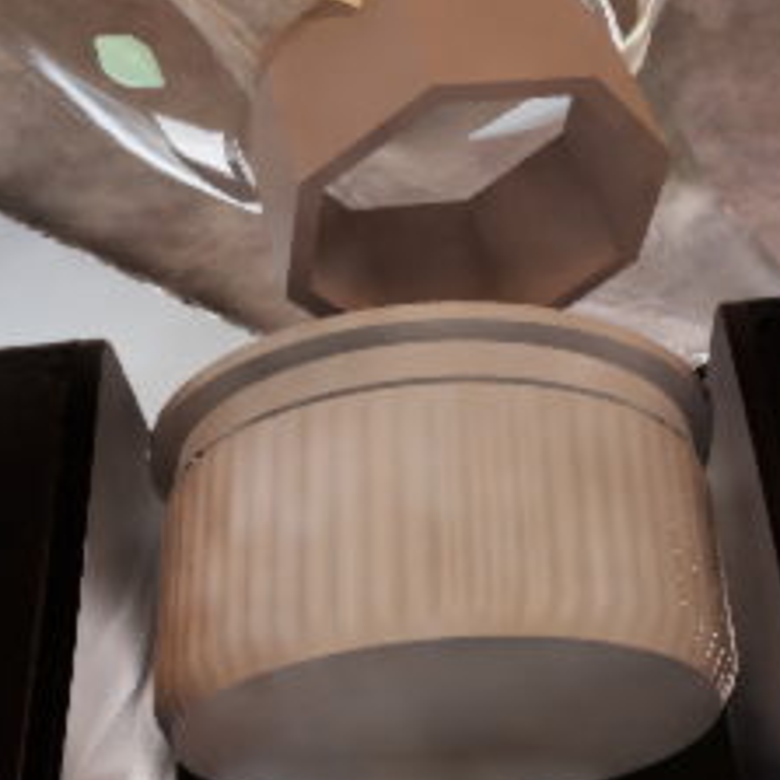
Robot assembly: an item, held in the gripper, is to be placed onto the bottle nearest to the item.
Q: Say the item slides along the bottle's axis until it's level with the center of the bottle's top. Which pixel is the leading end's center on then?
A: (384, 280)
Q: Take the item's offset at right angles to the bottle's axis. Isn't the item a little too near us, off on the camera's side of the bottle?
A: No
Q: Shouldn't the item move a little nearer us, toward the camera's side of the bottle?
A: Yes
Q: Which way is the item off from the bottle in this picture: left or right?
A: left
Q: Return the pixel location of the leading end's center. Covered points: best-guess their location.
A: (437, 447)
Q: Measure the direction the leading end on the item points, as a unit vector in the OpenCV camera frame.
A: [-0.09, -0.81, 0.58]
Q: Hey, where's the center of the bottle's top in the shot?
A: (481, 226)
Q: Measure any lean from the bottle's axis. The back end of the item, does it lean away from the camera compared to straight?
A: Yes
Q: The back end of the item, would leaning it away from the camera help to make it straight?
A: No
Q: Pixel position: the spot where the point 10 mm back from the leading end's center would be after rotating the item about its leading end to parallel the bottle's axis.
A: (488, 606)
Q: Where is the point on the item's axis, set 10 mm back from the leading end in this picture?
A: (446, 623)
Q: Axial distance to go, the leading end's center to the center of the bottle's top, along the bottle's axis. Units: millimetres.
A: 12.4 mm
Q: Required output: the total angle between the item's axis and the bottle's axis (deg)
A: 14°
